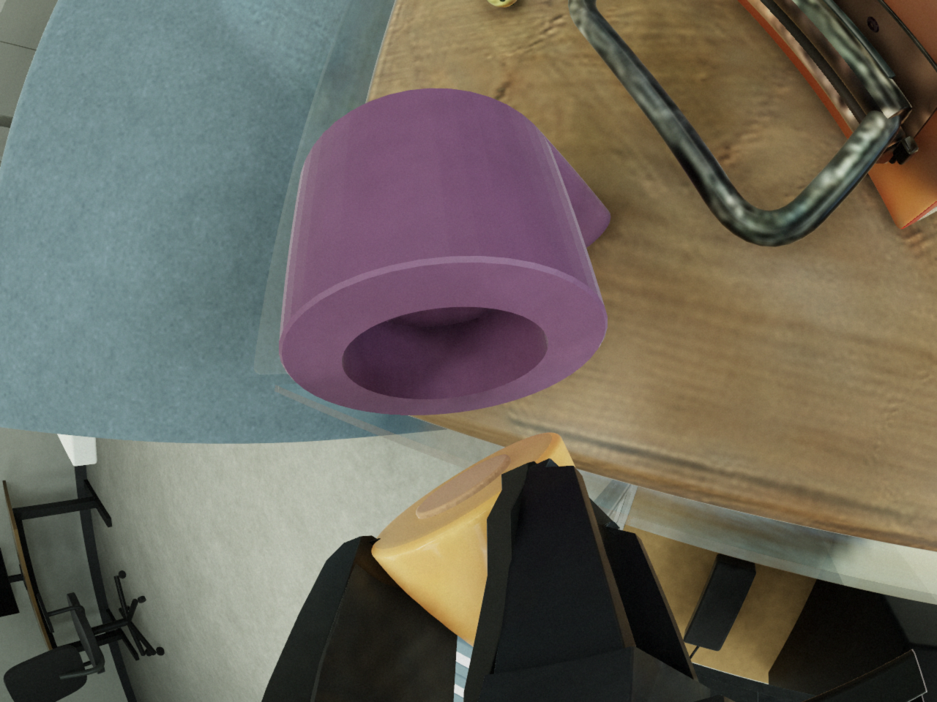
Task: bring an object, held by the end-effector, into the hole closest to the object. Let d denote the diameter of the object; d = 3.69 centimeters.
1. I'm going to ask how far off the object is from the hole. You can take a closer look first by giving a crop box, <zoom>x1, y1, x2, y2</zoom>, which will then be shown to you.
<zoom>250, 260, 660, 670</zoom>
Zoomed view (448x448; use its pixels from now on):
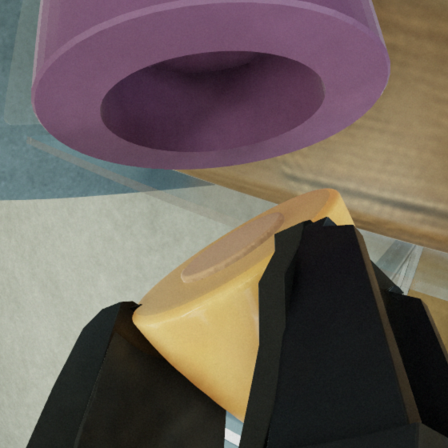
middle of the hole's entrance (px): [213, 111]
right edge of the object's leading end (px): [327, 180]
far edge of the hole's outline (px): [217, 150]
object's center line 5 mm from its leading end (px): [244, 270]
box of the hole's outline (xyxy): [100, 50, 325, 151]
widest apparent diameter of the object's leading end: 238 px
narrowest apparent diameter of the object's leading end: 41 px
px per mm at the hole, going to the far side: 2.5
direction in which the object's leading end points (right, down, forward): [-0.53, -0.85, 0.06]
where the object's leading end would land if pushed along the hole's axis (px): [212, 112]
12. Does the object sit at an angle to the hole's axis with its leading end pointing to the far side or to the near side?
near side
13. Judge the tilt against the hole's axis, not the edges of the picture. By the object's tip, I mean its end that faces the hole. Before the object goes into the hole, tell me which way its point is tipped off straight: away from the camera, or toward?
Toward
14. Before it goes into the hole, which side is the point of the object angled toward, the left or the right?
It's angled toward the left.
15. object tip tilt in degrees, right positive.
-26
